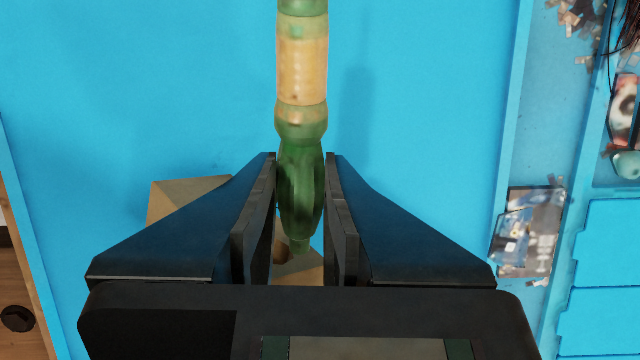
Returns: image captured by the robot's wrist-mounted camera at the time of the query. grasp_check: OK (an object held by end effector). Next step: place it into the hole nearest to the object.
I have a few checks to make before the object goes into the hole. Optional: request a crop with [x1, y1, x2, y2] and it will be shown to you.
[150, 0, 510, 360]
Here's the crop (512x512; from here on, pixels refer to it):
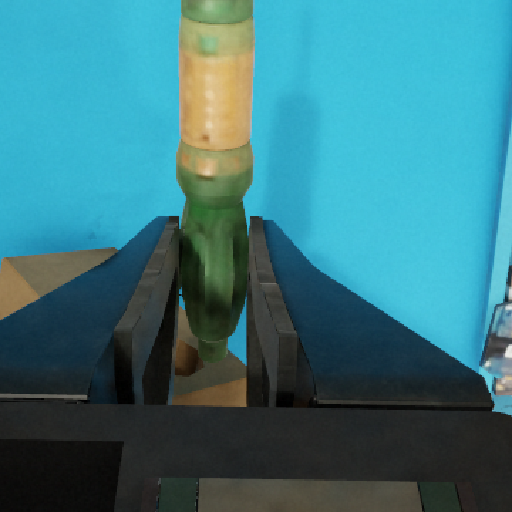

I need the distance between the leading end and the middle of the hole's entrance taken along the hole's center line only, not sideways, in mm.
12 mm

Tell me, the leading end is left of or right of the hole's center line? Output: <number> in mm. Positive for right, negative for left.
10

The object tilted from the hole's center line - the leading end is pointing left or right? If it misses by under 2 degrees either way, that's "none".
right

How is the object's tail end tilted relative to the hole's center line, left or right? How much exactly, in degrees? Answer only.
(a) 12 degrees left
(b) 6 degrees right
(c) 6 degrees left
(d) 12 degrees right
a

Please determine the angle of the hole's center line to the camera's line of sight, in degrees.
58 degrees

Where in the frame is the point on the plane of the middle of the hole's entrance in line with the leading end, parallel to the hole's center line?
(200, 395)

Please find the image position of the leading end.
(212, 353)

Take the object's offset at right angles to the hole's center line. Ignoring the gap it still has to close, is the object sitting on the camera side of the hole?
Yes

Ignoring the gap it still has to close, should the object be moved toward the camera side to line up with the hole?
No

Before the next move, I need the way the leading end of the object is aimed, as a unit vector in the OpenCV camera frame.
[-0.03, 0.84, 0.54]

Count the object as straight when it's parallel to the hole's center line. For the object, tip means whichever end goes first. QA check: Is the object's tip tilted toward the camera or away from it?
The tip is tilted 9° away from the camera.

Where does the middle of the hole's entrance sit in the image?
(170, 355)

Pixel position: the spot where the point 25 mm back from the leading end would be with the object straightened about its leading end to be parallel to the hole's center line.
(239, 258)
